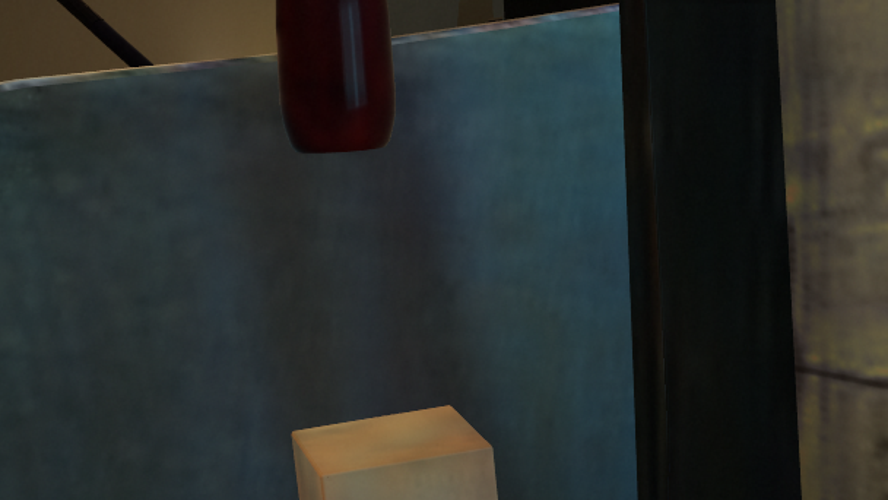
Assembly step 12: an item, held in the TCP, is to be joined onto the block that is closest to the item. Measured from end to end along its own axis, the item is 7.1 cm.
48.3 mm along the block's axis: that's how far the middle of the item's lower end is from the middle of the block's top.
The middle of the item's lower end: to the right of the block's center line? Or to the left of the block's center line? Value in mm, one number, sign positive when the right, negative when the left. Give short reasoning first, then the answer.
Bottom at (341, 148), block at (388, 437)
Gap along the axis ≈ 48.3 mm
Pushed straight on, it lands at (373, 435)
Its miss has a component of 15.5 px to the left
Scale that way ≈ 6.05 px/mm
Offset = 15.5 / 6.05 = 2.6 mm
Answer: -2.6

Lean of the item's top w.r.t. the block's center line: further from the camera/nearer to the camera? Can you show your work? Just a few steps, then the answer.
If it were straight, the item would be seen about 81° from end-on
It's seen about 85° from end-on
Its top leans 85 - 81 = 4° further from the camera, so its bottom points nearer to the camera
Answer: Further

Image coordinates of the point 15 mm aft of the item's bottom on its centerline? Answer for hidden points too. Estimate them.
(334, 54)

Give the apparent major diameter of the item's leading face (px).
101

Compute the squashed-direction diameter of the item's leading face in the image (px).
8

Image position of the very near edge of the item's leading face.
(341, 152)

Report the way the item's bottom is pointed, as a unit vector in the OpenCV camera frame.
[0.06, 0.99, 0.16]

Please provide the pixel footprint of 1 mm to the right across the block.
6.1

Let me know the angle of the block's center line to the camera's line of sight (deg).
73

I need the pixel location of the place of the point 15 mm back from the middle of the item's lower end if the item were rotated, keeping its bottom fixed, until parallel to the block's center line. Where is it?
(330, 55)

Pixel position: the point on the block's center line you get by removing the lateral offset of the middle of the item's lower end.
(357, 149)

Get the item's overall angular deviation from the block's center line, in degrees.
5
